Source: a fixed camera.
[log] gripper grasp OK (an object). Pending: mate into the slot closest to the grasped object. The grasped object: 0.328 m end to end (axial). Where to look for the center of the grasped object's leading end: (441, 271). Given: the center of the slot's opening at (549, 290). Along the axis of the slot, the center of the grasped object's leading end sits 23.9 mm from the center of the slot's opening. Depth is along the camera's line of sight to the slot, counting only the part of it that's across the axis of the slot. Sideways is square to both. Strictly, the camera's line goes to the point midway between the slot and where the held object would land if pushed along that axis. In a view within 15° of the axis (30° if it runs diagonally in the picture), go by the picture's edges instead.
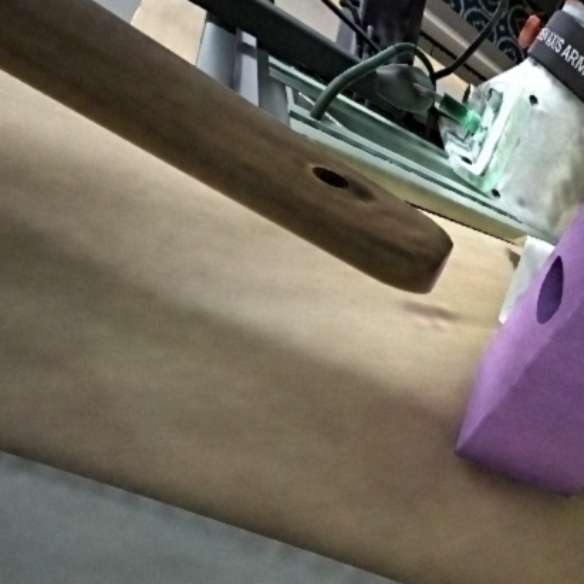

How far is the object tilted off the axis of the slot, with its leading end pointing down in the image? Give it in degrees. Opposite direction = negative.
1.2
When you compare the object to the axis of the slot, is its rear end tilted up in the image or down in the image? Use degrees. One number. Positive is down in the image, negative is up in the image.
-1.2
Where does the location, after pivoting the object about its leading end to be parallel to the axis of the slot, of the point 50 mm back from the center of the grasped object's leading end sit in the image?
(167, 115)
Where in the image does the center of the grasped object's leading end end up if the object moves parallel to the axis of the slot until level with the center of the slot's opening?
(532, 324)
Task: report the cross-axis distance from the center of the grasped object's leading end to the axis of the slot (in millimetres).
9 mm
